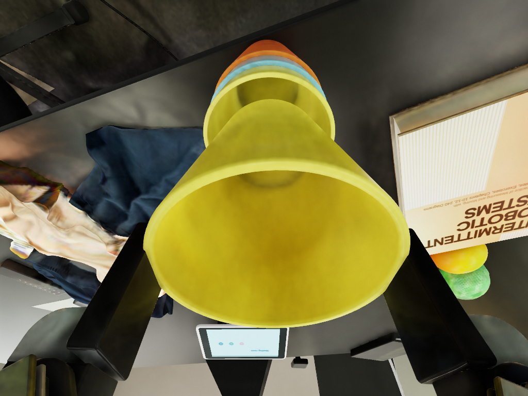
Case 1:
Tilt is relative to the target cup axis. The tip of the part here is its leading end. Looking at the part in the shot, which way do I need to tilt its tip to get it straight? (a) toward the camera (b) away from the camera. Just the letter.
a
